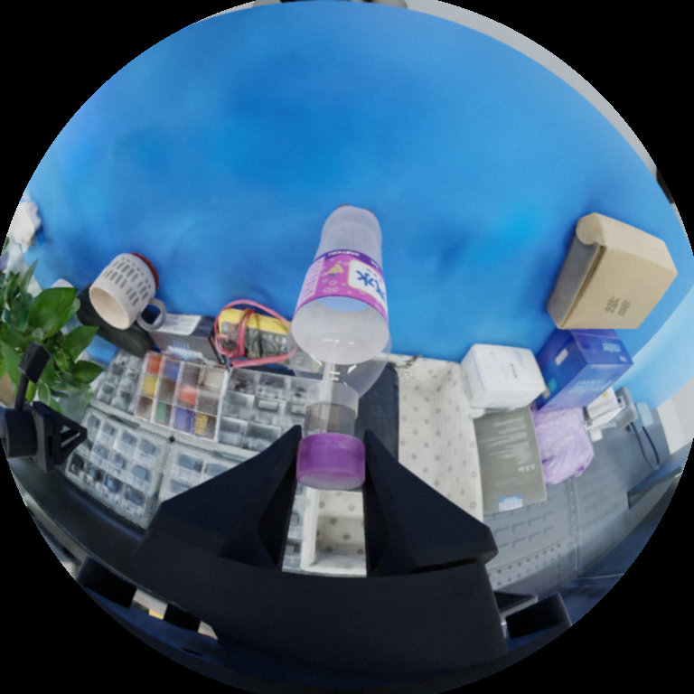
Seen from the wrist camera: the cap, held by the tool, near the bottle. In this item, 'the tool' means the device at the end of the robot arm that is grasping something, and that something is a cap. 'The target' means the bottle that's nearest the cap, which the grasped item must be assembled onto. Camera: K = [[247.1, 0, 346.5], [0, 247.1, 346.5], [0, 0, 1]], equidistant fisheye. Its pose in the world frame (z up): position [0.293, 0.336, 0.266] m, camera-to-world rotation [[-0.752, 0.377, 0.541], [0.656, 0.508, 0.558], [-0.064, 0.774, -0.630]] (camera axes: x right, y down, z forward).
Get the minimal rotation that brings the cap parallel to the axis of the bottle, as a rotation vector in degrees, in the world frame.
[-5, 9, 0]

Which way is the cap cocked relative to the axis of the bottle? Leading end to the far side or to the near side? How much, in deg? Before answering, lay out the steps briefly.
If it were straight, the cap would be seen about 75° from end-on
It's seen about 65° from end-on
Its tail end leans 75 - 65 = 10° to the near side, so its leading end points to the far side
Answer: far side, 10°

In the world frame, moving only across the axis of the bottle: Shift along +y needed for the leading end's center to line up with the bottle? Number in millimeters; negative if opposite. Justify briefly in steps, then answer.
Move right ≈ -1.9 mm, along [-0.69, 0.72, 0.00]
Move to the far side ≈ 0.3 mm, along [0.72, 0.69, 0.00]
y: -1.9 × 0.72 + 0.3 × 0.69 = -1.2 mm
Answer: -1.2

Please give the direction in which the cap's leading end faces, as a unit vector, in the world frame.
[0.16, 0.08, -0.98]

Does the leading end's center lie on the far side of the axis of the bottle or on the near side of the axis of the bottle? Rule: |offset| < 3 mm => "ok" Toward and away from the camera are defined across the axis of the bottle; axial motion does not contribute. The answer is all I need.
ok

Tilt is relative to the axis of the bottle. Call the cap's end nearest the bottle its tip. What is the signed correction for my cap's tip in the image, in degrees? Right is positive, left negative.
3°

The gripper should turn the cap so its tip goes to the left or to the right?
So the tip goes to the right.
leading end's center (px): (331, 447)
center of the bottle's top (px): (328, 437)
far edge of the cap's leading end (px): (330, 460)
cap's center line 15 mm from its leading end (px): (330, 478)
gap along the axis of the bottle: 5.2 mm
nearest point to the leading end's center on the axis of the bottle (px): (327, 447)
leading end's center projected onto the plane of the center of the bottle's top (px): (332, 437)
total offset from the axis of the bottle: 2.0 mm
